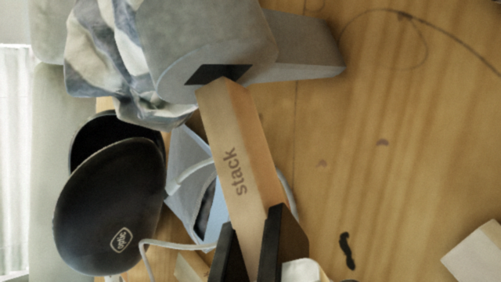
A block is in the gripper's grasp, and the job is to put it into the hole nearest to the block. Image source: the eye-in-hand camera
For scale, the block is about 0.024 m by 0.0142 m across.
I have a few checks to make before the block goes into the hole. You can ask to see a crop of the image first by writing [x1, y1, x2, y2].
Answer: [130, 0, 370, 240]
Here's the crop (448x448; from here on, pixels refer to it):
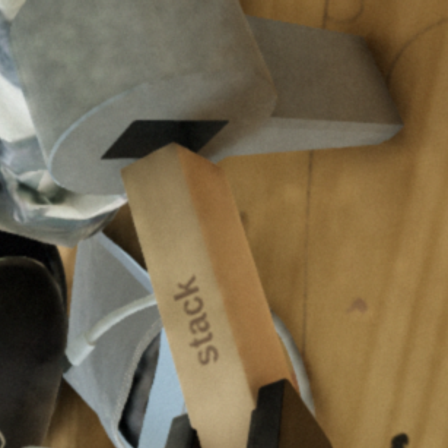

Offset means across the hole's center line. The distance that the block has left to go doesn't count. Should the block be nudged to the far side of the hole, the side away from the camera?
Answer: No

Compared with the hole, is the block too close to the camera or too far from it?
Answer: Too far

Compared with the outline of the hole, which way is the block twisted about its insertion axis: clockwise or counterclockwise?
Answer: It's twisted clockwise.

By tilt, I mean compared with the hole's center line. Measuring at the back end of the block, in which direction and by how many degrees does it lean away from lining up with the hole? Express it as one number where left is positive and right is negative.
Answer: +4°

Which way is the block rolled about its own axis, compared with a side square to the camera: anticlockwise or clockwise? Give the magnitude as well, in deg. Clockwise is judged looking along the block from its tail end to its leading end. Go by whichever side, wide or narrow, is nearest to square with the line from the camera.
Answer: Anticlockwise, 24 degrees

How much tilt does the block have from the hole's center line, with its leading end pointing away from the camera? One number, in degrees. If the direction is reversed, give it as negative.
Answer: 1

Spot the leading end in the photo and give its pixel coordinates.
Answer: (173, 168)

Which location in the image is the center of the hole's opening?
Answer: (166, 139)

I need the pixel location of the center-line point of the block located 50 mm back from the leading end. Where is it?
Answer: (239, 386)

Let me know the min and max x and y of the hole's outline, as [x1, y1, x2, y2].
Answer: [99, 119, 230, 159]

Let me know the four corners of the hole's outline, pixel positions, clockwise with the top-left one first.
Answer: (134, 119), (230, 120), (192, 156), (99, 159)

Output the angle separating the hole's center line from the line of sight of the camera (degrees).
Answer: 66 degrees

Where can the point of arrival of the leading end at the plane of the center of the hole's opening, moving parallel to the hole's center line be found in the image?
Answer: (169, 155)
